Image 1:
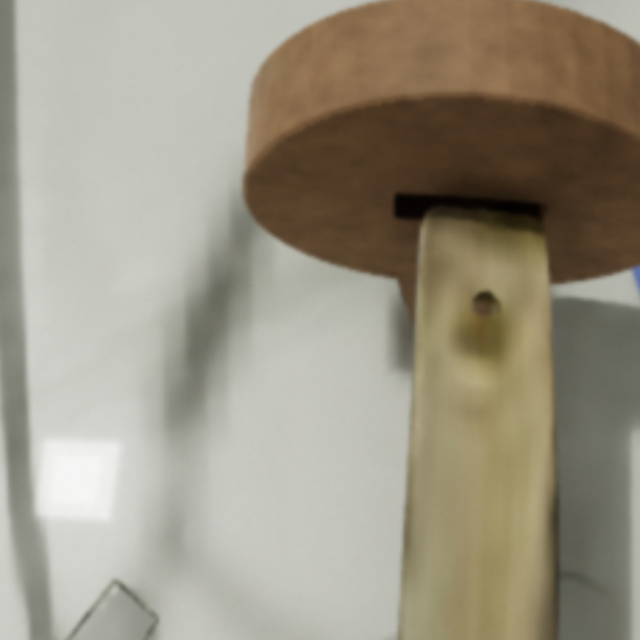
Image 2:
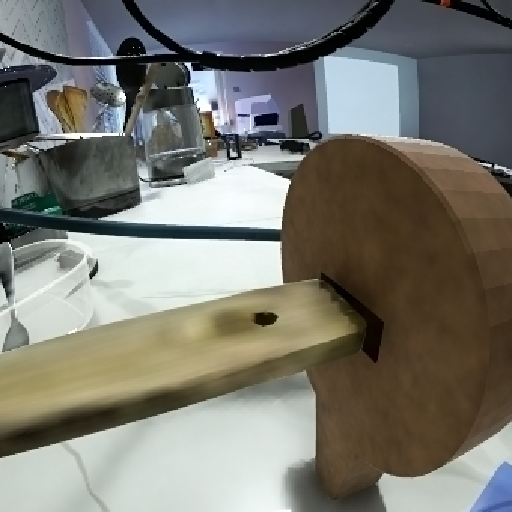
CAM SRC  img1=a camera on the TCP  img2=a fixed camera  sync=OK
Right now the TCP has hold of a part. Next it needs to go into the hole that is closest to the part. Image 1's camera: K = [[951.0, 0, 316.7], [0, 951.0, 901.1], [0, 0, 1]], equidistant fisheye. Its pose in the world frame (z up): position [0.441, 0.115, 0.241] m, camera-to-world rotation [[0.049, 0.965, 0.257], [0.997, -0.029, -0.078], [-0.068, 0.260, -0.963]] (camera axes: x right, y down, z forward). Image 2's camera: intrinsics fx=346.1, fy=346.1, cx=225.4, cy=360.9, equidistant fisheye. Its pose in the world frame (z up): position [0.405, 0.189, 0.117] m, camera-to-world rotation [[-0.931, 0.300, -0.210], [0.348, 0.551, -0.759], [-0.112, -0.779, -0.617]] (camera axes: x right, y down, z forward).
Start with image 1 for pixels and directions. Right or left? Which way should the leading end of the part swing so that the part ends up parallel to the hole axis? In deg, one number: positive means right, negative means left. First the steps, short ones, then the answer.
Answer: Leading end at x=483, y=215
50 mm back along its center line: x=472, y=474
If it were straight, that would be at x=479, y=475
The difference has a component of 6.7 px left
At about 5.93 px/mm, that's 6.7 / 5.93 = 1.1 mm
Its rear end leans asin(1.1 / 50) = 1° that way, so its leading end points right
Answer: -1

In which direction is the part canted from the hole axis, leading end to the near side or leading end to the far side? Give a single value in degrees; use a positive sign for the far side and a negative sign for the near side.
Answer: 1

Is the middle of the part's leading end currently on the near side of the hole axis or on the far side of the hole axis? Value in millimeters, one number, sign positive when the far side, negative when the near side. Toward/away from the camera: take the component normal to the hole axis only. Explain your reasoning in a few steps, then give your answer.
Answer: Image 1: leading end at x=483, y=215, hole at x=469, y=210
Image 2: leading end at x=345, y=311, hole at x=347, y=313
Let g be the gap along the axis, d the offset away from image 1's camera, and s the offset to the right in image 1
s ≈ 2.5 mm
In image 1 it looks 0.9 mm out along the axis: 0.89 g + 0.45 d = 0.9
In image 2 it looks -0.5 mm across the axis (down is positive): 0.86 d + 0.51 s = -0.5
Solving: g = 2.1 mm, d = -2.1 mm
Answer: -2.1

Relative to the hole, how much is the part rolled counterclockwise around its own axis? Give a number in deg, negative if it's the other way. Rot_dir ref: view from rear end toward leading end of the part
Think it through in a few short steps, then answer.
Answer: Across its leading end, its midline runs from x=427, y=208 to x=539, y=223
Matched to the hole, that would run from x=426, y=210 to x=540, y=221
So it's rolled about 5° clockwise
Answer: -5

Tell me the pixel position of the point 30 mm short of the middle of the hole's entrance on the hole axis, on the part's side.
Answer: x=467, y=357

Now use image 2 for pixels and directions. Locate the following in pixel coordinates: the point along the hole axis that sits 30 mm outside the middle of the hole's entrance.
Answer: x=223, y=344

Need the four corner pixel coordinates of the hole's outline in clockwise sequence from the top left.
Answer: x=320, y=270, x=384, y=321, x=376, y=364, x=319, y=307

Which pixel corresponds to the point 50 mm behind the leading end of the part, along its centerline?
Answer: x=116, y=363

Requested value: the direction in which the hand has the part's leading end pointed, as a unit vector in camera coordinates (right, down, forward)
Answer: [0.96, -0.23, 0.13]

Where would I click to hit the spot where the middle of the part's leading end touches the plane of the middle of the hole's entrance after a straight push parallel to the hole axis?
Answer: x=353, y=309

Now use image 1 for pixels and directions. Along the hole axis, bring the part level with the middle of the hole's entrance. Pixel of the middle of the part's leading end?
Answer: x=483, y=205
